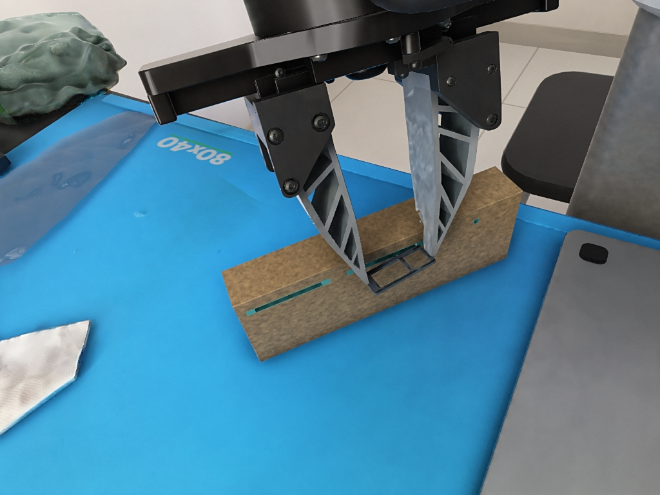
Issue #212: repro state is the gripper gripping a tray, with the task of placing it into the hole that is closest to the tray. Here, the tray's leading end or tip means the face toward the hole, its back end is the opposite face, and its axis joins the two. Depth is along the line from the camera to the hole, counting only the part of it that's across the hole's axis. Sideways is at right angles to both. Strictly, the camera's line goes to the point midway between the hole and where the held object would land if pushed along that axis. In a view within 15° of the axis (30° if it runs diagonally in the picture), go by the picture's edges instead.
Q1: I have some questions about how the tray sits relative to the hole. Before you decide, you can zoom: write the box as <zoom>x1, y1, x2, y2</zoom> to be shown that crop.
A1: <zoom>340, 220, 450, 330</zoom>
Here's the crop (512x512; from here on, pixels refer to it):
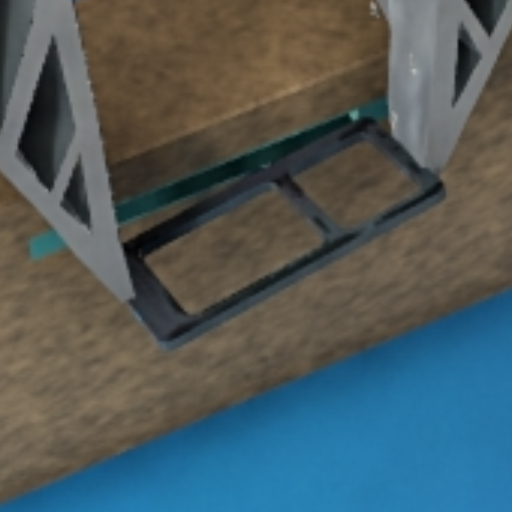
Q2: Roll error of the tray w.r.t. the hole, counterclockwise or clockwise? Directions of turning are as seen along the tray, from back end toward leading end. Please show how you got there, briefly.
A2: Across its leading end, its midline runs from (96, 262) to (368, 117)
Matched to the hole, that would run from (92, 247) to (371, 133)
So it's rolled about 8° counterclockwise
=> counterclockwise
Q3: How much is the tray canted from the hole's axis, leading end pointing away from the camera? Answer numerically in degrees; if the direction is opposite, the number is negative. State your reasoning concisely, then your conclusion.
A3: If it were straight, the tray would be seen about 55° from end-on
It's seen about 46° from end-on
Its back end leans 55 - 46 = 9° towards the camera, so its leading end points away from the camera
=> 9
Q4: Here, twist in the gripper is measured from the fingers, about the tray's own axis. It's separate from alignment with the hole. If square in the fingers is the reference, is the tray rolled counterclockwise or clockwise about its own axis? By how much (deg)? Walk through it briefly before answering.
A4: Across its leading end, its midline runs from (96, 262) to (368, 117)
Square in the fingers, that would run from (91, 244) to (371, 136)
So it's rolled about 9° counterclockwise
=> 9 deg counterclockwise
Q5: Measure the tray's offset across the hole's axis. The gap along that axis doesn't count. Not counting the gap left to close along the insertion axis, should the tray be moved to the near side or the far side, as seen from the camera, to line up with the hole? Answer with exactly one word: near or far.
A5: far
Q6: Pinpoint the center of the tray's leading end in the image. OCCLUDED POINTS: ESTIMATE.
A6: (233, 189)
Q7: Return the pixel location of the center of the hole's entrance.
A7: (214, 176)
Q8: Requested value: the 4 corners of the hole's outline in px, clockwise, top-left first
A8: (66, 226), (358, 109), (357, 127), (68, 244)
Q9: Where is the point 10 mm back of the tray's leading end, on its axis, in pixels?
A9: (281, 248)
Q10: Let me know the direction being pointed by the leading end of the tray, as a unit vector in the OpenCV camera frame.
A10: [-0.35, -0.54, 0.77]
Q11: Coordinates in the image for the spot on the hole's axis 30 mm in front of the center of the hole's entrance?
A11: (364, 398)
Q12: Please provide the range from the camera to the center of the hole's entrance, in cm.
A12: 21.5 cm
